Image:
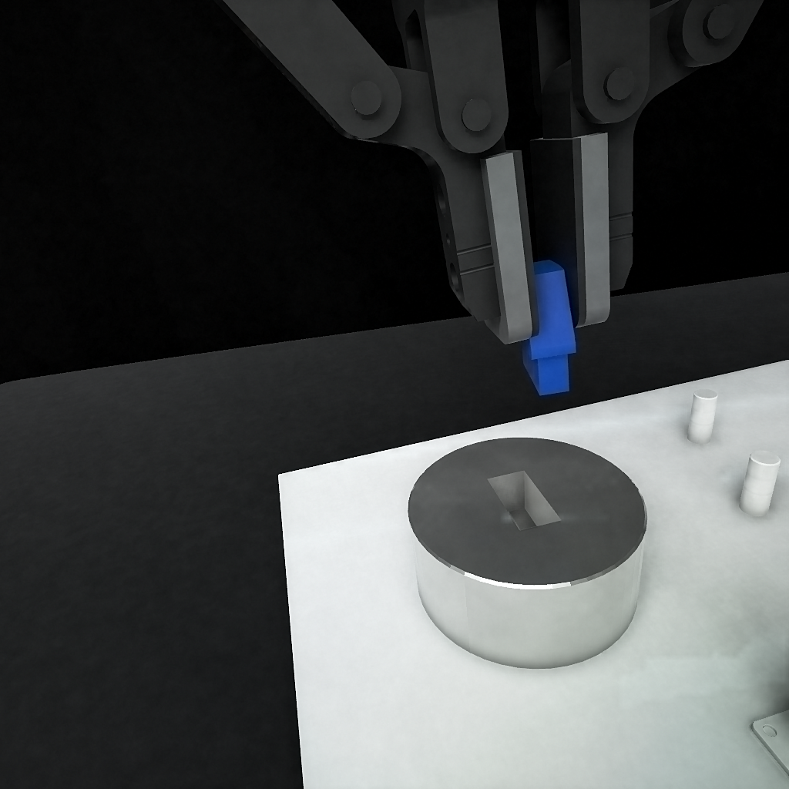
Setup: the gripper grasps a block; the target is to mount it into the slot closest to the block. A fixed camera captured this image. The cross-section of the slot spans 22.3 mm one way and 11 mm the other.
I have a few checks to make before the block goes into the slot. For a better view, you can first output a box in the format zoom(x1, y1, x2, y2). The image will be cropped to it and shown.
zoom(349, 280, 789, 720)
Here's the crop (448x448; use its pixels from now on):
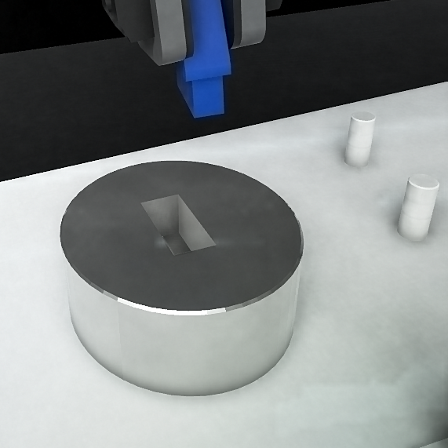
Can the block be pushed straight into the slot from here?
Not yet. Tilt the block's back end 4° right, pivoting on its lower end. Turn it 12° counterclockwise, as seen from its back end. Shift the block 5 mm left and 2 mm towards the camera. Then push it straight in.
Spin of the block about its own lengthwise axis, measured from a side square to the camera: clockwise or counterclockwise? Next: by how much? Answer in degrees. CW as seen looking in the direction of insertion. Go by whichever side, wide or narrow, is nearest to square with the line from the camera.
counterclockwise, 12°
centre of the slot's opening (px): (176, 222)
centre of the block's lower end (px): (199, 98)
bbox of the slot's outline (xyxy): [140, 194, 216, 255]
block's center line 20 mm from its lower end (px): (193, 15)
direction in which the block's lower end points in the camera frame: [0.18, 0.88, 0.44]
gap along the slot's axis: 35 mm
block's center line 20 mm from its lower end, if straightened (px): (200, 15)
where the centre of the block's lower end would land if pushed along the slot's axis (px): (198, 218)
